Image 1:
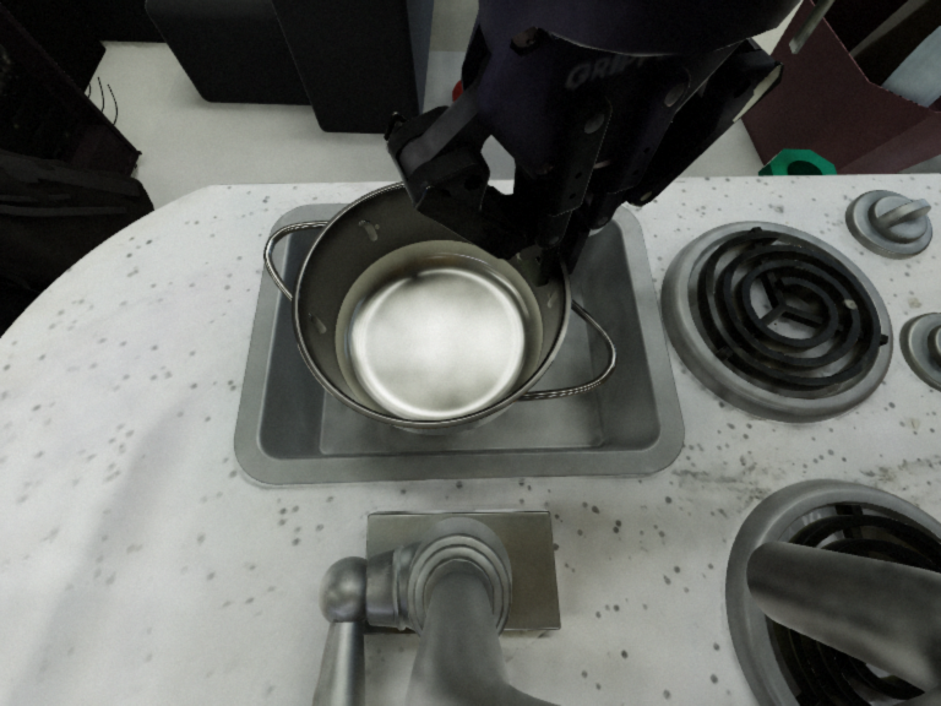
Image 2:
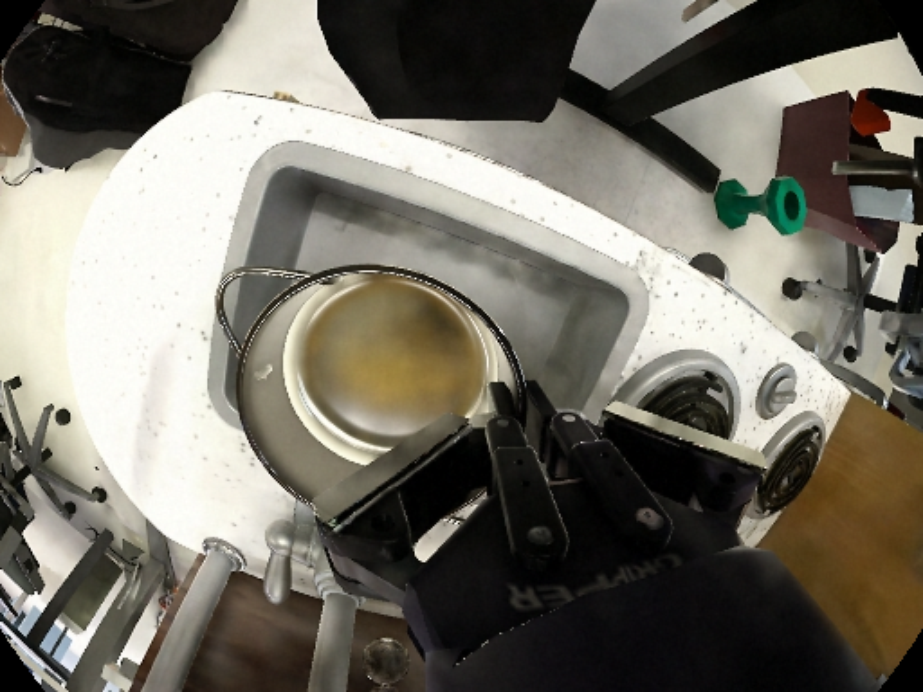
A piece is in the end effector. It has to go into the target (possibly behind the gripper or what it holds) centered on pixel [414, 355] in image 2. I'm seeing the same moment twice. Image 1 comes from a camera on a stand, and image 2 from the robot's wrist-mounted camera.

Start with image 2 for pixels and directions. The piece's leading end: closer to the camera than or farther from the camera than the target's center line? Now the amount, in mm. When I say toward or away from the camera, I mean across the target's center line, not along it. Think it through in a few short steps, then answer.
Image 2: leading end at (391, 368), target at (414, 355)
Image 1: leading end at (441, 338), target at (458, 323)
Let g be the gap along the axis, d the offset away from image 2's camera, and s the offset to the right in image 2
s ≈ -11.2 mm
In image 2 it looks 9.6 mm out along the axis: 0.34 g + 0.94 d + 0.07 s = 9.6
In image 1 it looks -8.7 mm out along the axis: 0.42 g - 0.91 d + 0.08 s = -8.7
Solving: g = 3.0 mm, d = 10.0 mm
Final answer: Farther, 10.0 mm
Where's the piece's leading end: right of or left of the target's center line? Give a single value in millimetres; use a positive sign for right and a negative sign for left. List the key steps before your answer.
Leading end at (391, 368), target at (414, 355)
Gap along the axis ≈ 3.0 mm
Pushed straight in, it lands at (391, 366)
Its miss has a component of 19.6 px left
Scale that way ≈ 1.75 px/mm
Offset = 19.6 / 1.75 = 11.2 mm
Final answer: -11.2
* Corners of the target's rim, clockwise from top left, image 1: (290, 221), (619, 216), (663, 448), (253, 459)
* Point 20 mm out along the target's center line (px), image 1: (457, 308)
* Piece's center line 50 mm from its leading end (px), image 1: (435, 299)
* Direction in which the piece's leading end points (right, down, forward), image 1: [0.00, 0.34, 0.94]
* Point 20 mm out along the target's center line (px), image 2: (412, 367)
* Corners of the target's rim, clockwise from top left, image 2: (273, 160), (636, 298), (530, 501), (221, 405)
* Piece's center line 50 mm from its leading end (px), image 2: (378, 410)
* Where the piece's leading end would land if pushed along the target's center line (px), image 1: (441, 340)
